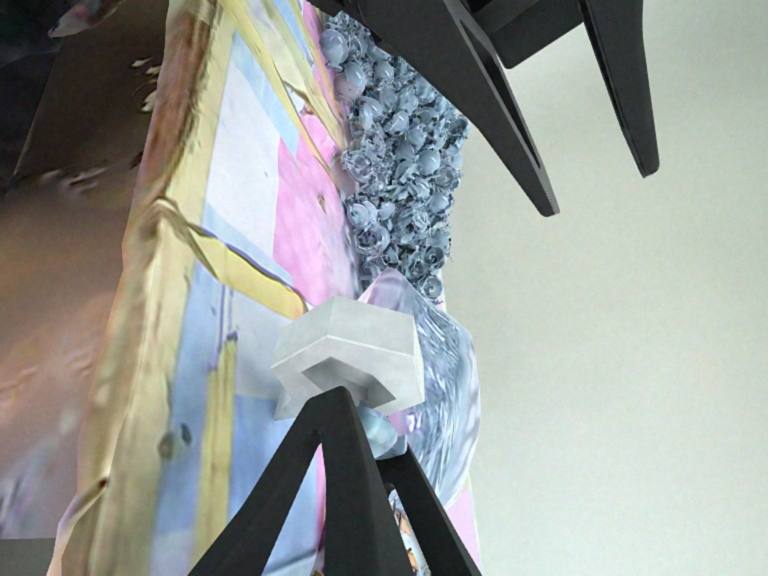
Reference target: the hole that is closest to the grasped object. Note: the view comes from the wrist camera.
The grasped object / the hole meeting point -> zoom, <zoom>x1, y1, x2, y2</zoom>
<zoom>250, 290, 470, 510</zoom>
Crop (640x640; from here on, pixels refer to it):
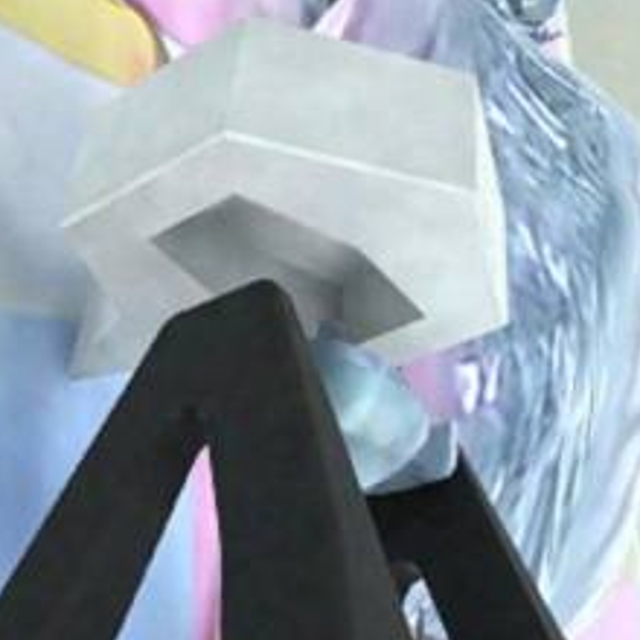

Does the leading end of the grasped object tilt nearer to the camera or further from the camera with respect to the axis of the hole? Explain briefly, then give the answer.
If it were straight, the grasped object would be seen about 61° from end-on
It's seen about 59° from end-on
Its back end leans 61 - 59 = 2° nearer to the camera, so its leading end points further from the camera
So: further

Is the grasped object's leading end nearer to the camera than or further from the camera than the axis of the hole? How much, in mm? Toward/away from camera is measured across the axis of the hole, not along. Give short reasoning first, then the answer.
Leading end at (329, 327), hole at (291, 279)
Gap along the axis ≈ 7.3 mm
Pushed straight in, it lands at (334, 273)
Its miss has a component of 10.2 px nearer to the camera
Scale that way ≈ 4.31 px/mm
Offset = 10.2 / 4.31 = 2.4 mm
So: 2.4 mm nearer

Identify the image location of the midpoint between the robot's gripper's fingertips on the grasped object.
(319, 376)

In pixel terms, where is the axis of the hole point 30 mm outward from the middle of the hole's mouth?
(261, 529)

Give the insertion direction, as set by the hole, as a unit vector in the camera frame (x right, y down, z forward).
[0.04, -0.70, 0.71]

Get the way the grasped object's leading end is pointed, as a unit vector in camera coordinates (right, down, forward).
[0.08, -0.67, 0.74]
